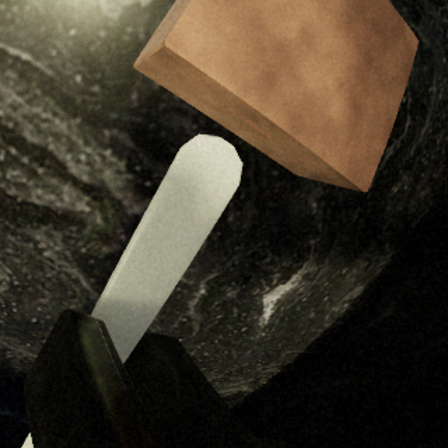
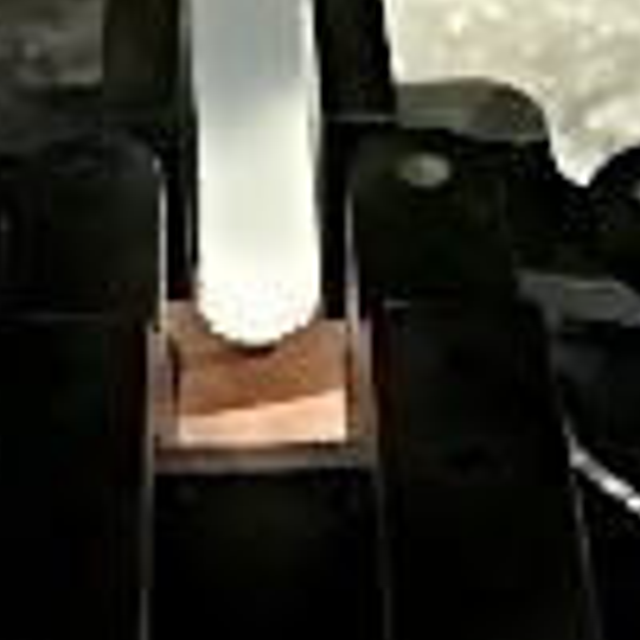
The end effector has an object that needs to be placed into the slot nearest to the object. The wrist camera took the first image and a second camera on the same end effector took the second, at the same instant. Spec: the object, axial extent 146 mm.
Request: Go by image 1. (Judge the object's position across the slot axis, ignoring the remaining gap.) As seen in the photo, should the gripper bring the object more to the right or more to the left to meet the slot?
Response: It should bring it more to the right.
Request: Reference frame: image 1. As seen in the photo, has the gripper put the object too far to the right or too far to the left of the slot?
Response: It has put it too far to the left.
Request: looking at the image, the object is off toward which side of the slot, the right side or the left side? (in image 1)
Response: the left side
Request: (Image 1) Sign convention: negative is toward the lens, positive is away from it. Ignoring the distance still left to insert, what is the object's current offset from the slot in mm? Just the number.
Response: -6.0
